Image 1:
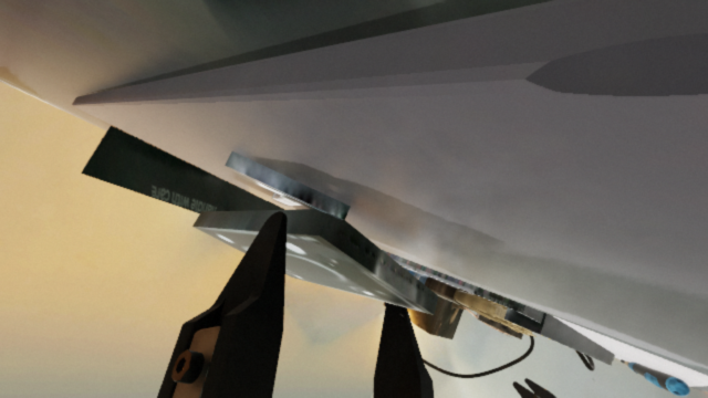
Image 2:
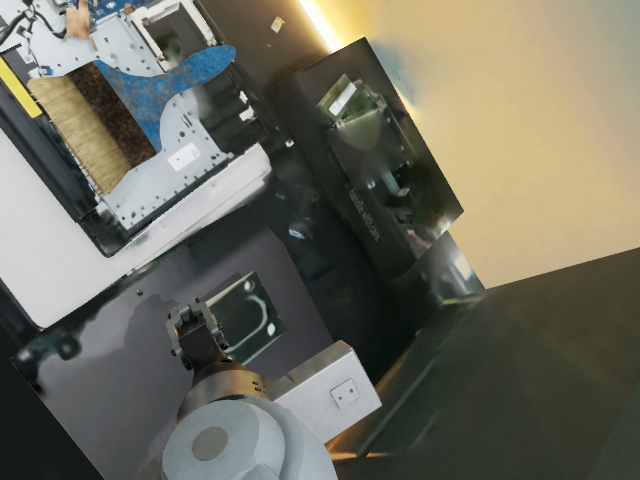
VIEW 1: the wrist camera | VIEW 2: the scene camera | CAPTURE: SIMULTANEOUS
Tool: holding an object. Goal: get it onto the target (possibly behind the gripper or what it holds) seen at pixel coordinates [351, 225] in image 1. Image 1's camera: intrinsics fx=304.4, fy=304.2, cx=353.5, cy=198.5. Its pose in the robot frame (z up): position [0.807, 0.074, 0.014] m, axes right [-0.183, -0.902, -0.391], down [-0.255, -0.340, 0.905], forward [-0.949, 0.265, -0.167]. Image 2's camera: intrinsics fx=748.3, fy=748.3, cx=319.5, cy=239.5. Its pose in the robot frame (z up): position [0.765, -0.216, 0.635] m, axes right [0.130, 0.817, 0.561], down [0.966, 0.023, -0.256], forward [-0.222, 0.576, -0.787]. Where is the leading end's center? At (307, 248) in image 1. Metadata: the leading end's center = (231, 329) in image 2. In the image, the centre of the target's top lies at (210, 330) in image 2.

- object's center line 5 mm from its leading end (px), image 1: (302, 259)
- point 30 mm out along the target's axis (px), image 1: (324, 290)
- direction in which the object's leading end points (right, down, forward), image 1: [0.34, -0.85, 0.40]
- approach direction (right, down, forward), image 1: [0.39, -0.91, 0.17]
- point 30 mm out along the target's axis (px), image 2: (224, 324)
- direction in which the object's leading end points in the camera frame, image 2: [-0.50, 0.04, 0.87]
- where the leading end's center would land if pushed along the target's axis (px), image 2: (223, 332)
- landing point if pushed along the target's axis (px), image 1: (323, 213)

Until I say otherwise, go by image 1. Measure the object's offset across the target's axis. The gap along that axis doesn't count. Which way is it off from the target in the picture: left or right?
Left

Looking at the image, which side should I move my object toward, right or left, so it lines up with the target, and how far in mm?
Right, 13.8 mm

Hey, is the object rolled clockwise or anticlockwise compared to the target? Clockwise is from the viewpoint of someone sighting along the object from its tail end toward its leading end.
anticlockwise

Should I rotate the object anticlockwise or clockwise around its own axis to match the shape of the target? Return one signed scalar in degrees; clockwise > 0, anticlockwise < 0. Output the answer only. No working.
4

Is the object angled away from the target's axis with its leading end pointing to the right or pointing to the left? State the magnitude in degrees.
left, 1 degree

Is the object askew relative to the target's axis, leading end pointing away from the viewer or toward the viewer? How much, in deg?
away, 14 degrees

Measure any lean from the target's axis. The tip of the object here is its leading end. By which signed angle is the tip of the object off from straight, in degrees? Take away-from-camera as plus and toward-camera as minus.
+14°

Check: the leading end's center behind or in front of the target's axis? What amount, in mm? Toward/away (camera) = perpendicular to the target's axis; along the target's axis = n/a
behind, 1.4 mm

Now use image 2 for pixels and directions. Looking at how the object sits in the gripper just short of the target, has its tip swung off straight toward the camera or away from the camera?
Its tip has swung 8° away from the camera.

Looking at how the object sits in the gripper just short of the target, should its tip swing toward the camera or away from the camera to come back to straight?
Its tip should swing 8° toward the camera.
